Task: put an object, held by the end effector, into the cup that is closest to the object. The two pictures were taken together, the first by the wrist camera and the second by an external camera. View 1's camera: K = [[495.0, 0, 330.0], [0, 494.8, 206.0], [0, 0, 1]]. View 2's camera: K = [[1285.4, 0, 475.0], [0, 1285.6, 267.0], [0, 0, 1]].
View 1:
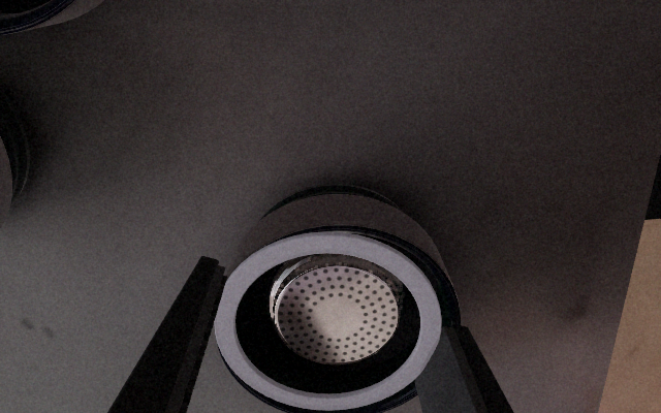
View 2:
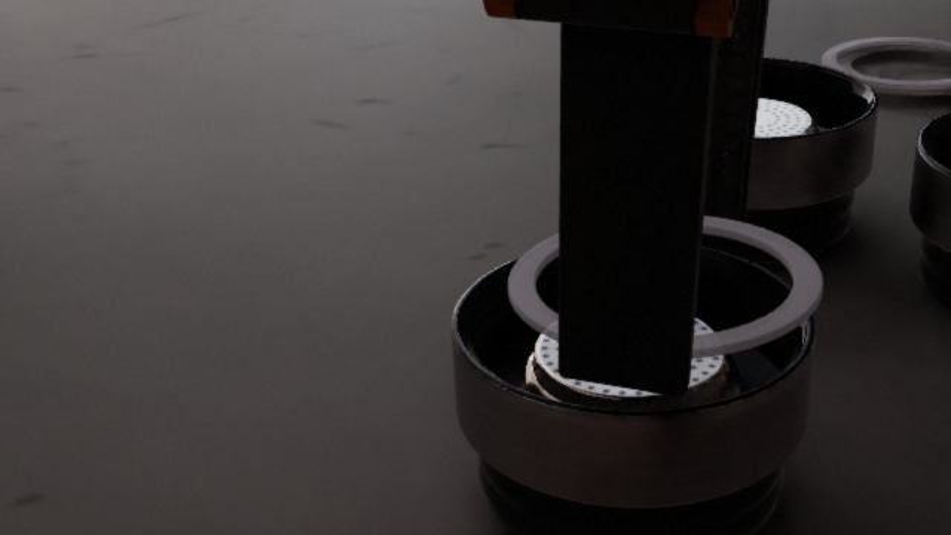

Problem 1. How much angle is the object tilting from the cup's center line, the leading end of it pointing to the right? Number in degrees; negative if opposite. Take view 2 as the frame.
+1.8
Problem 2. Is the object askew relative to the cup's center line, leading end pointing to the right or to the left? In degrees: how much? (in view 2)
1.8 degrees right
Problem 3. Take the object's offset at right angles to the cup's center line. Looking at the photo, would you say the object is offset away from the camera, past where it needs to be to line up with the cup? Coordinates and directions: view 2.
Yes
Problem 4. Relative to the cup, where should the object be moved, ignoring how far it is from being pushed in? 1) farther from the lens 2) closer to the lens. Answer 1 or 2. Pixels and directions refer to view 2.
2
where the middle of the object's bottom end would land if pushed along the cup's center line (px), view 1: [327, 315]
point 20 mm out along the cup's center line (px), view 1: [341, 389]
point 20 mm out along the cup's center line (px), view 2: [631, 219]
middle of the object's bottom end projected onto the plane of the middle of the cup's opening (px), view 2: [662, 307]
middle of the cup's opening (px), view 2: [630, 315]
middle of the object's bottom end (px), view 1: [328, 327]
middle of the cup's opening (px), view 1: [338, 333]
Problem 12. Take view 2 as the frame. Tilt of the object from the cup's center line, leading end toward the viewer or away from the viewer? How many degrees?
1.0 degrees toward
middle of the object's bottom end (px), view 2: [662, 284]
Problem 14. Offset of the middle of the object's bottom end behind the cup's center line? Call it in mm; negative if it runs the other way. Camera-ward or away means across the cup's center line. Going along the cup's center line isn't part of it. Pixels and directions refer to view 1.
-6.5
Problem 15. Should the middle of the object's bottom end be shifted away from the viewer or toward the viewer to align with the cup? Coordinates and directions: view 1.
away
